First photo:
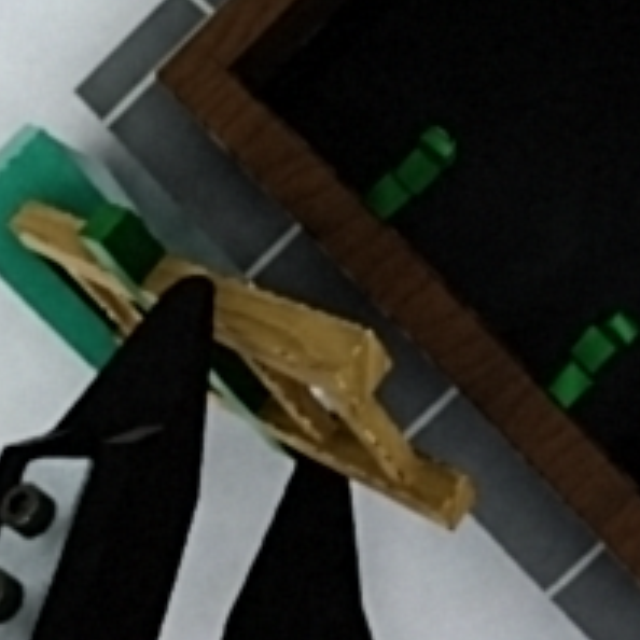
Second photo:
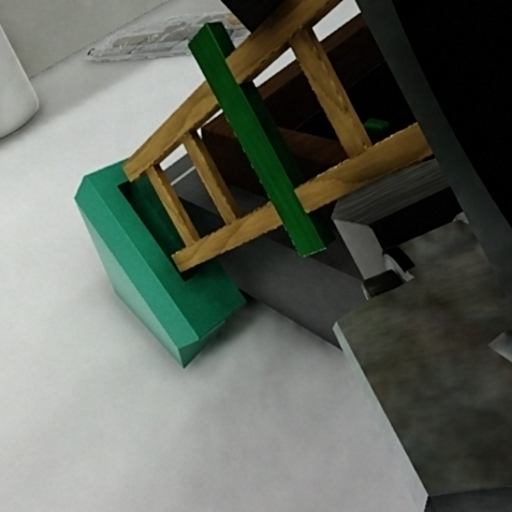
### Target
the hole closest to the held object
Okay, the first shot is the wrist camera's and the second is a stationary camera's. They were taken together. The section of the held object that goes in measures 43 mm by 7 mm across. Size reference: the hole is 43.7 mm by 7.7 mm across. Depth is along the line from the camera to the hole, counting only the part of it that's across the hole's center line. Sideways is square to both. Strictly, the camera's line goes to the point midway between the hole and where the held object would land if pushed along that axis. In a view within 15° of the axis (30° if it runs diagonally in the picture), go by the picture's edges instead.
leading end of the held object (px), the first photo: (81, 280)
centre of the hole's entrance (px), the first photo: (87, 280)
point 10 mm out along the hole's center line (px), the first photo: (102, 291)
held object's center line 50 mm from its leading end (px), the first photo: (230, 355)
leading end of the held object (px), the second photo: (156, 216)
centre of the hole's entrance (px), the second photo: (157, 229)
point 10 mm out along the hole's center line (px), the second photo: (170, 215)
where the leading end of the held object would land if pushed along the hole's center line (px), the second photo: (150, 224)
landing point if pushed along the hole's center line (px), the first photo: (74, 274)

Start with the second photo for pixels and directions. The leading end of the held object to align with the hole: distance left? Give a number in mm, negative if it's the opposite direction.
-3.2

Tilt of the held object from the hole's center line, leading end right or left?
left

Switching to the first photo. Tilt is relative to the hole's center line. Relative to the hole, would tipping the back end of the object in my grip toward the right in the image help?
No
